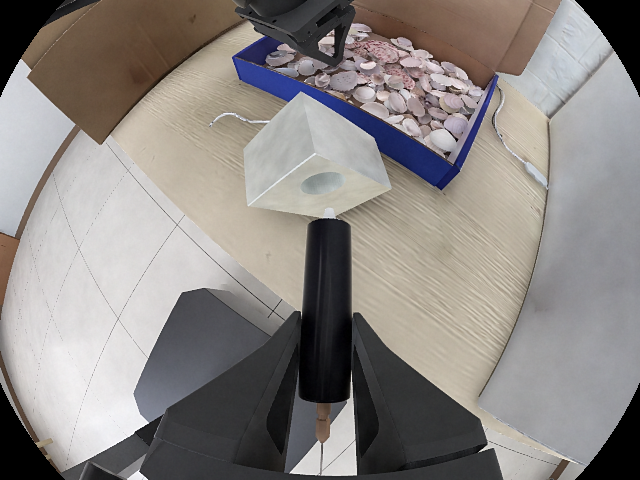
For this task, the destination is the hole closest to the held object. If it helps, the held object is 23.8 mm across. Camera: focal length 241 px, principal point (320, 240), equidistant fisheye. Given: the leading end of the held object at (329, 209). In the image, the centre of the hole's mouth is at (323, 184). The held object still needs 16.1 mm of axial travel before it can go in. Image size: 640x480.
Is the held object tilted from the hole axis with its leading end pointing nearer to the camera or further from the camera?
further

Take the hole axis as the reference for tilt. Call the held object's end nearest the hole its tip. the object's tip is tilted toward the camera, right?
no

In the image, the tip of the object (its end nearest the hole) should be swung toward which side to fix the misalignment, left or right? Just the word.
left

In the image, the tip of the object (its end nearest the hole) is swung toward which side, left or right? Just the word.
right
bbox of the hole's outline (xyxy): [300, 172, 345, 194]
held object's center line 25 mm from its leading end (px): (328, 251)
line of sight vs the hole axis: 63.1°
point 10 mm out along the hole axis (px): (326, 199)
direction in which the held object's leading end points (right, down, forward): [0.03, -0.91, 0.40]
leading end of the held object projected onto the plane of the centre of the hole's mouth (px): (323, 184)
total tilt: 16.0°
